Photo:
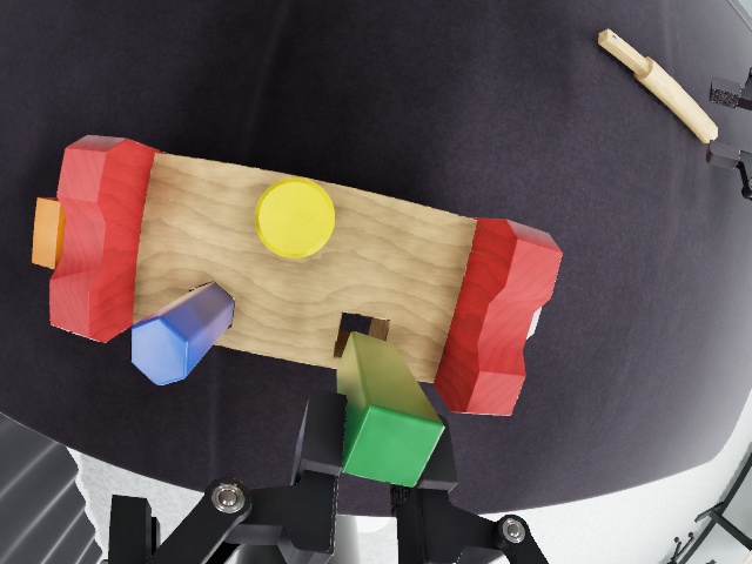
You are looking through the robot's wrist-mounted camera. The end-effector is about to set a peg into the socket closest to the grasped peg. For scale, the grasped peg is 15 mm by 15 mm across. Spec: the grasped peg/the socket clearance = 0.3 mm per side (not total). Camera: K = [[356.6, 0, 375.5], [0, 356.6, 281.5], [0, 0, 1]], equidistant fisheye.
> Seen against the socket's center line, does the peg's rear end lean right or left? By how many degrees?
0°
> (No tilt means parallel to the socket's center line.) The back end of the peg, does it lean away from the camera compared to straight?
No
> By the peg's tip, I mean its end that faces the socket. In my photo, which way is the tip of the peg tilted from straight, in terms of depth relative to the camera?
Away from the camera
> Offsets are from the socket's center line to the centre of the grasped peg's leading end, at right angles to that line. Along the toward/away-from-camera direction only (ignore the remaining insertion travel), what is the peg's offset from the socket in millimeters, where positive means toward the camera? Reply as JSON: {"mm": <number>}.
{"mm": -4.9}
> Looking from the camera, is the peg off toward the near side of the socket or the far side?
Far side
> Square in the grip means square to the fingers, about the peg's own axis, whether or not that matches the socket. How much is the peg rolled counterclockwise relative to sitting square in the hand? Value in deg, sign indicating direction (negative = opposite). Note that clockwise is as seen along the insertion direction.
-5
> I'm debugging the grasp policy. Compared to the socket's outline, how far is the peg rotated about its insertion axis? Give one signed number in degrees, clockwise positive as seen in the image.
8°
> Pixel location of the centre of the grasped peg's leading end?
[365, 358]
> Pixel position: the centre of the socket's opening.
[361, 339]
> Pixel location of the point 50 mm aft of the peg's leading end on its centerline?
[389, 440]
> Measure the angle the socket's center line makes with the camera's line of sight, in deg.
20°
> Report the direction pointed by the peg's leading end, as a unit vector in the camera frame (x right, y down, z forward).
[-0.11, -0.10, 0.99]
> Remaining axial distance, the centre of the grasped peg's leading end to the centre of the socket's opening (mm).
5.0 mm
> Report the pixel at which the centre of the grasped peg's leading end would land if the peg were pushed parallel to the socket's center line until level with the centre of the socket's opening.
[364, 352]
